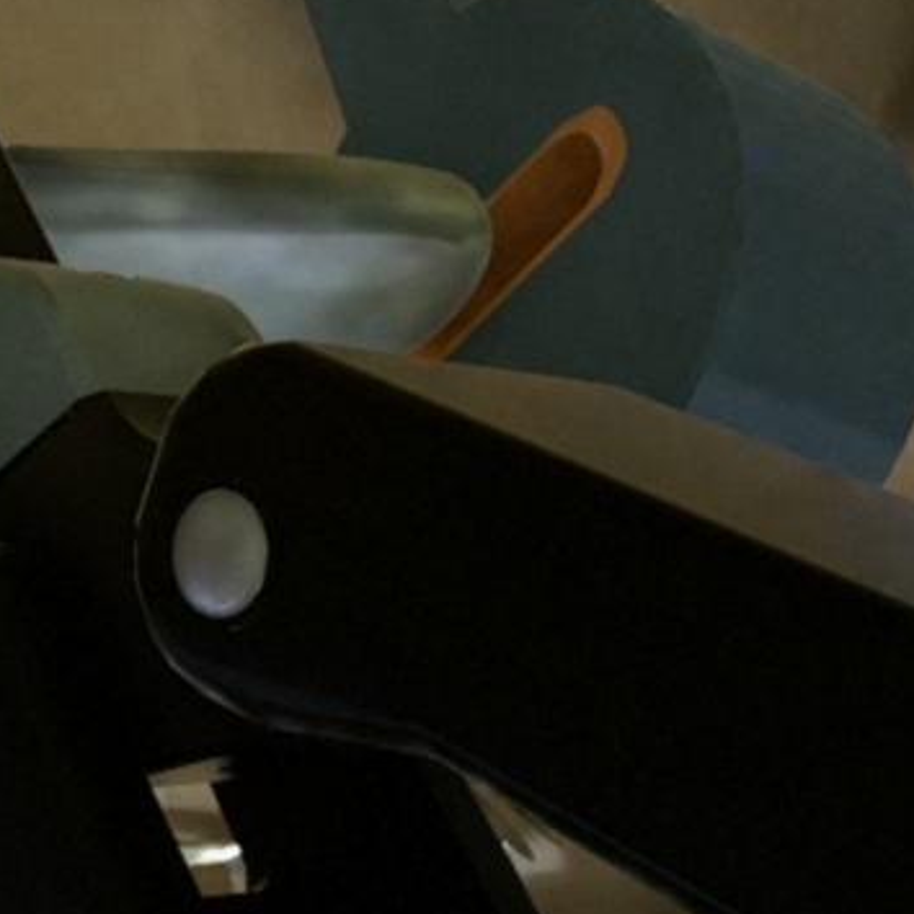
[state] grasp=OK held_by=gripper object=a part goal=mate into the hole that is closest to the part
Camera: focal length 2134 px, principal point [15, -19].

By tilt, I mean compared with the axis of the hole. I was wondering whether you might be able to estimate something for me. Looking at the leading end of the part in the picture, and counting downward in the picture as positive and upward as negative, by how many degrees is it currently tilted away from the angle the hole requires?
-6.9°
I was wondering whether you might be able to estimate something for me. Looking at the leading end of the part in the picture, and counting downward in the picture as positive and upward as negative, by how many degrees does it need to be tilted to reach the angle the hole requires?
+6.9°
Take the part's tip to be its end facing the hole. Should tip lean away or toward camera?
toward
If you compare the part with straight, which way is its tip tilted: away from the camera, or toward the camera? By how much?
Away from the camera, 9.6 degrees
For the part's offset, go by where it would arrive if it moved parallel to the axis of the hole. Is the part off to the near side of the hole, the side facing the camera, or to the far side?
near
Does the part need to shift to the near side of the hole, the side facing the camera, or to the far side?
far
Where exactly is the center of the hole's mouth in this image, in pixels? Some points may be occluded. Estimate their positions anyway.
[492, 250]
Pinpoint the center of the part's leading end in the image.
[447, 302]
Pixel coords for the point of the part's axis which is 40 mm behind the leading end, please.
[113, 247]
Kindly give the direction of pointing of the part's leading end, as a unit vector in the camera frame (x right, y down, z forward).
[0.75, 0.20, 0.63]
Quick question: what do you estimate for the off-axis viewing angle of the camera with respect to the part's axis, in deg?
38.1°
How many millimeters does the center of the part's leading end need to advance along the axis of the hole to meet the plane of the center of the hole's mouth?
12.2 mm
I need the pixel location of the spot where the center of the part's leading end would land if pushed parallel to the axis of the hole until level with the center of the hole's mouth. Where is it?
[543, 338]
